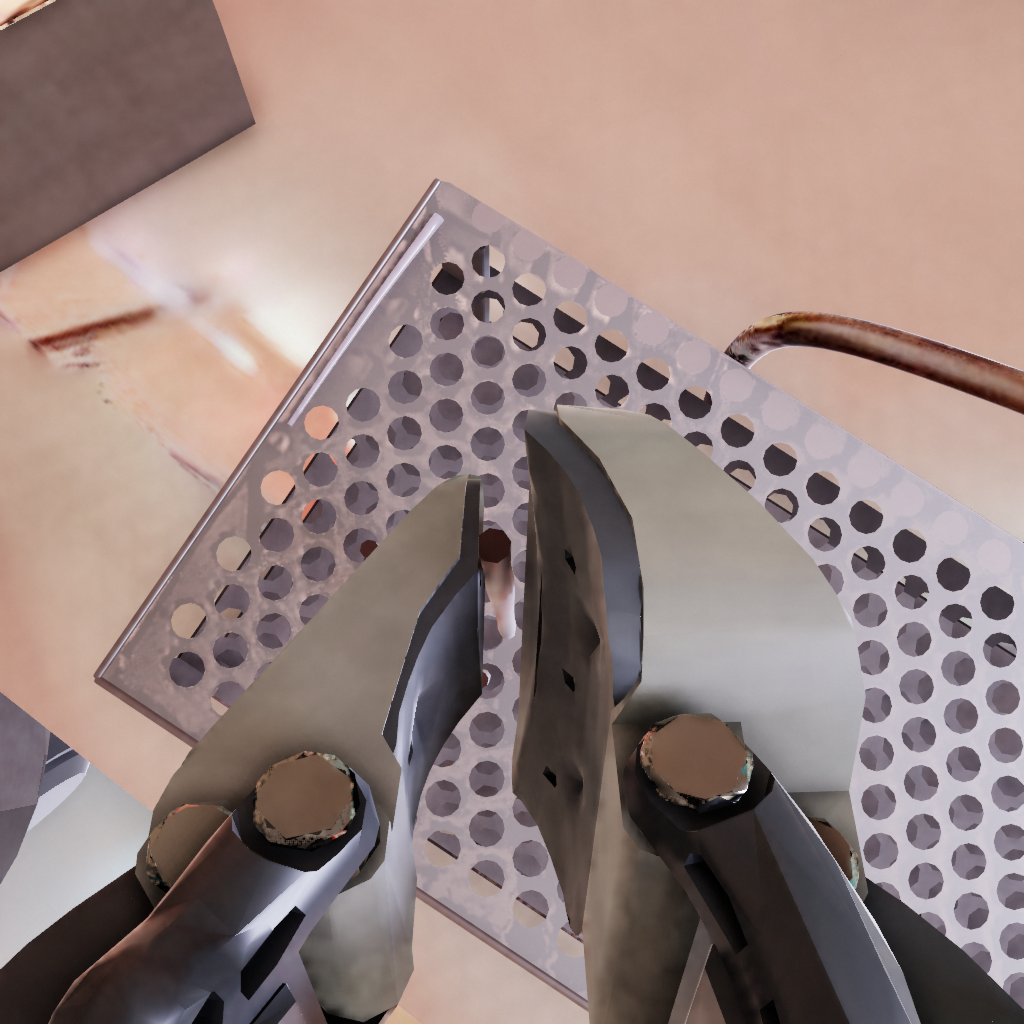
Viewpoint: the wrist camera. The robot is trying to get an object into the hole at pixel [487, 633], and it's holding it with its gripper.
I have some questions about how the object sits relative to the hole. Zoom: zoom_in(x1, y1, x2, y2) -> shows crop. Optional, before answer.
zoom_in(450, 580, 580, 710)
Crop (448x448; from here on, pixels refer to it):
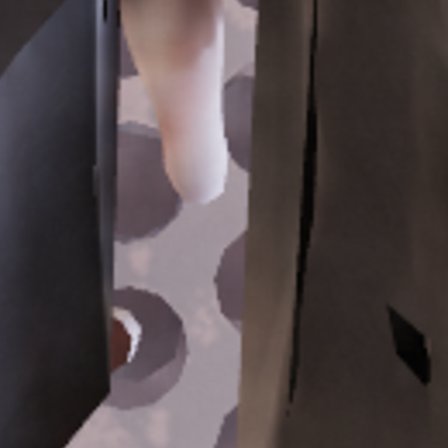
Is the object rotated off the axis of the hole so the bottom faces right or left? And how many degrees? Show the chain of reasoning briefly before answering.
Bottom at [199, 177]
50 mm back along its center line: [186, 99]
If it were straight, that would be at [215, 171]
The difference has a component of 29.6 px left
At about 21.3 px/mm, that's 29.6 / 21.3 = 1.4 mm
Its top leans asin(1.4 / 50) = 2° that way, so its bottom points right
Final answer: 2° right
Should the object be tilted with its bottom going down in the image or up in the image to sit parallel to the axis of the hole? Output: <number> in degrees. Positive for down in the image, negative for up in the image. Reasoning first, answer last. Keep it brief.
Bottom at [199, 177]
50 mm back along its center line: [186, 99]
If it were straight, that would be at [215, 171]
The difference has a component of 71.9 px up in the image
At about 21.4 px/mm, that's 71.9 / 21.4 = 3.4 mm
Its top leans asin(3.4 / 50) = 4° that way, so its bottom points down in the image
Final answer: -4
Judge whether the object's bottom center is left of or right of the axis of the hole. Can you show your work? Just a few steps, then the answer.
Bottom at [199, 177], hole at [128, 182]
Gap along the axis ≈ 24.3 mm
Pushed straight in, it lands at [193, 179]
Its miss has a component of 64.9 px right
Scale that way ≈ 15.02 px/mm
Offset = 64.9 / 15.02 = 4.3 mm
Final answer: Right
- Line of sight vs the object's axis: 4°
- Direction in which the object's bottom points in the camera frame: [0.01, 0.18, 0.98]
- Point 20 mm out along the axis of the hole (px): [127, 181]
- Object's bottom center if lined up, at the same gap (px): [127, 180]
